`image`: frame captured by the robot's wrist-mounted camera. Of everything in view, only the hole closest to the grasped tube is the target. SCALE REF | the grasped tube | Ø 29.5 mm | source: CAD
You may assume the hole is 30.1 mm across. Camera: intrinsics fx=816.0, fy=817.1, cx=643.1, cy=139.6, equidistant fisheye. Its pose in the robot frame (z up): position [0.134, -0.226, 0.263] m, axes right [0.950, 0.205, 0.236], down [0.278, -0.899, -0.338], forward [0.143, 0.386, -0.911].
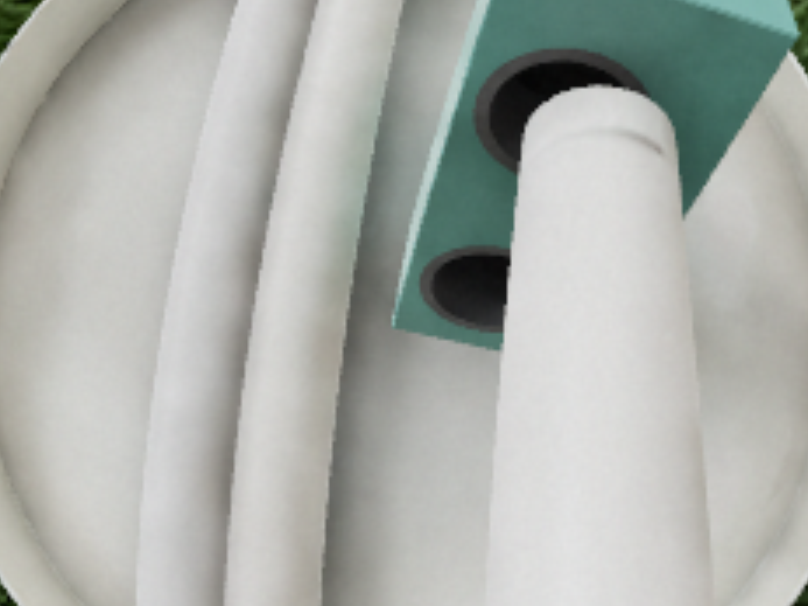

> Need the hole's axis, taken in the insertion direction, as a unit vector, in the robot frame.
[-0.12, 0.88, -0.45]

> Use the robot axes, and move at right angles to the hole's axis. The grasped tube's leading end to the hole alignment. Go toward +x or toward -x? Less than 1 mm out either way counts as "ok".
-x

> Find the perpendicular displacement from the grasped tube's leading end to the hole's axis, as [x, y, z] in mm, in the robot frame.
[-6.8, -1.7, -1.4]

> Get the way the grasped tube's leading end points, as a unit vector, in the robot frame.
[-0.11, 0.88, -0.45]

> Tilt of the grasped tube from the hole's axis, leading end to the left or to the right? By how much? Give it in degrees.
right, 1 deg

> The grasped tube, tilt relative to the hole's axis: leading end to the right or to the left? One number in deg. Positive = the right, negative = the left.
1
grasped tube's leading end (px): (599, 144)
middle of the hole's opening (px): (563, 121)
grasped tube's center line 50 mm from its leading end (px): (598, 367)
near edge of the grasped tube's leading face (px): (601, 84)
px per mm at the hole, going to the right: 5.0
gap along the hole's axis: 7.0 mm
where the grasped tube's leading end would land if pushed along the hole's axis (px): (599, 120)
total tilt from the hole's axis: 1 deg
